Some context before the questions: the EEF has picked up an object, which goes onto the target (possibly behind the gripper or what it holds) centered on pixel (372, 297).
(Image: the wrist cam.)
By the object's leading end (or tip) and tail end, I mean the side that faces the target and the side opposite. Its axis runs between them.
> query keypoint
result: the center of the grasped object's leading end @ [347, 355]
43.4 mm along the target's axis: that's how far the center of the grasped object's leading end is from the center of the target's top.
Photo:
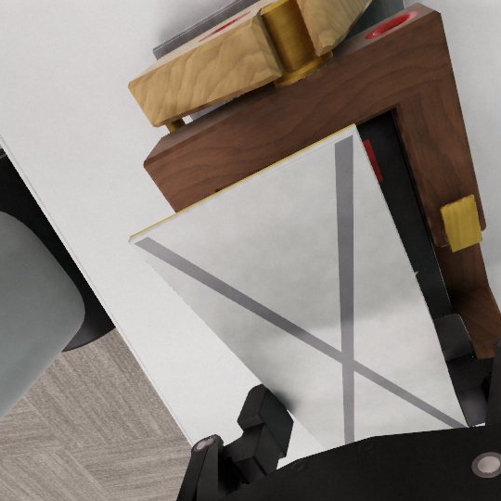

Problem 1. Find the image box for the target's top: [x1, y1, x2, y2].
[223, 101, 475, 414]
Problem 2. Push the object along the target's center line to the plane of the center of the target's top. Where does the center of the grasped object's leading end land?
[338, 279]
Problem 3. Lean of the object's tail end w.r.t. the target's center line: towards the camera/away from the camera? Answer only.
away
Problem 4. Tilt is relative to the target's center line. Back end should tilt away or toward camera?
toward
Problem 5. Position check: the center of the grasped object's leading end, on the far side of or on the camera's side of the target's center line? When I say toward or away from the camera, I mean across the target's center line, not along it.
camera's side
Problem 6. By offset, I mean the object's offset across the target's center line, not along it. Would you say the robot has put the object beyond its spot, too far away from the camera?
No
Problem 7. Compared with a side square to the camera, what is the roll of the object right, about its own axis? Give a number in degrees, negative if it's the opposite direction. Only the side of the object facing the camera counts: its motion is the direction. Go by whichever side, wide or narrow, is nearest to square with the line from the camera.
-17
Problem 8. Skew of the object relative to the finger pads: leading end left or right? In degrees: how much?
Hard to tell from this view: somewhere between 9° left and 23° right. A closer look or another angle would help.
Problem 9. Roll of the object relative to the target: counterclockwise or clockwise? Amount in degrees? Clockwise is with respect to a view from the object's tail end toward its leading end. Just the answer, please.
1° counterclockwise
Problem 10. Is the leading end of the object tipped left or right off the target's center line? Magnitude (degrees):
1° left
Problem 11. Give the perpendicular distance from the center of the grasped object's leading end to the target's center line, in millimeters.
15.8
